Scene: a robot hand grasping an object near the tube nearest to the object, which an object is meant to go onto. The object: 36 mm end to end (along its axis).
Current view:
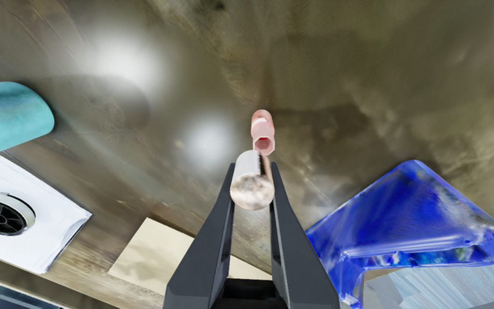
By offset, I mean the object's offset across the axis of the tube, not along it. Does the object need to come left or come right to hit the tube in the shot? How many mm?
Right, 9 mm
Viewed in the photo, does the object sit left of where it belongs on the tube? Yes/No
Yes
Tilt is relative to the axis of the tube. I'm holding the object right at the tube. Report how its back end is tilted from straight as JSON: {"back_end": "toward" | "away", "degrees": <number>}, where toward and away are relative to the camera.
{"back_end": "toward", "degrees": 6}
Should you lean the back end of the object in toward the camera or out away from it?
away
